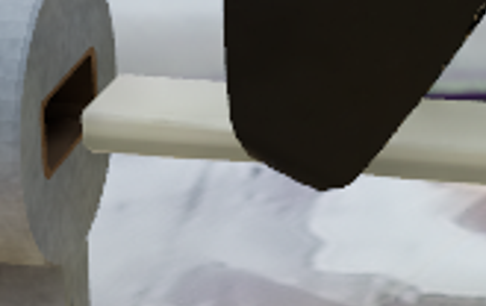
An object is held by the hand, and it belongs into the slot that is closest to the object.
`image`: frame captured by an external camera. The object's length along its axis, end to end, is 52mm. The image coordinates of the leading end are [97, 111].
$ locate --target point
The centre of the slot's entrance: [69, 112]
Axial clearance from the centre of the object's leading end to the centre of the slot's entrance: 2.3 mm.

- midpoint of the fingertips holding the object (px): [306, 145]
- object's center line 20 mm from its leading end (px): [297, 127]
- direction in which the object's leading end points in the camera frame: [-0.95, -0.09, 0.31]
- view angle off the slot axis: 72 deg

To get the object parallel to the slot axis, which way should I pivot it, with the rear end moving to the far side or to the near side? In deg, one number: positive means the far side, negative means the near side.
+1

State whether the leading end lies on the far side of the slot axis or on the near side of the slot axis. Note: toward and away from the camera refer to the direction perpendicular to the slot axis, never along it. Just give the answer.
far side
